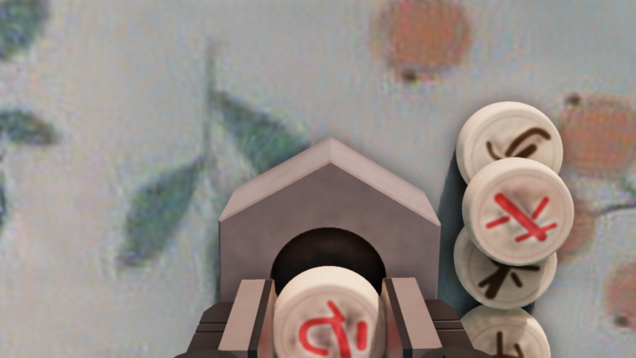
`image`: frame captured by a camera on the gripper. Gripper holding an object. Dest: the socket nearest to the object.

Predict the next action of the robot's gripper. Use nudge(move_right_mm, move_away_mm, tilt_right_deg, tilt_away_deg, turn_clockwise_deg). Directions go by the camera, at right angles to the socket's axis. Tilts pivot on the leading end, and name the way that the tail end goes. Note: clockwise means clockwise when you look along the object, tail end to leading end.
nudge(-0.2, -7.2, 0, 0, 0)
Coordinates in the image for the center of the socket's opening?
(328, 283)
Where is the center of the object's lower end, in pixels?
(328, 316)
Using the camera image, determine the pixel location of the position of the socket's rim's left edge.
(269, 283)
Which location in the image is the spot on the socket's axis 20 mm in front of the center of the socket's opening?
(327, 321)
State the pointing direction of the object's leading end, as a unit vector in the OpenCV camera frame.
[0.01, -0.23, 0.97]
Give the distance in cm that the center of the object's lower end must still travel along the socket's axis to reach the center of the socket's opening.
0.1 cm
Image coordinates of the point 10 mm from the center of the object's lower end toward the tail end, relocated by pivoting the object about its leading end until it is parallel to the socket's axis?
(328, 336)
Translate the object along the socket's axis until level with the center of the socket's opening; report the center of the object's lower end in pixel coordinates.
(328, 314)
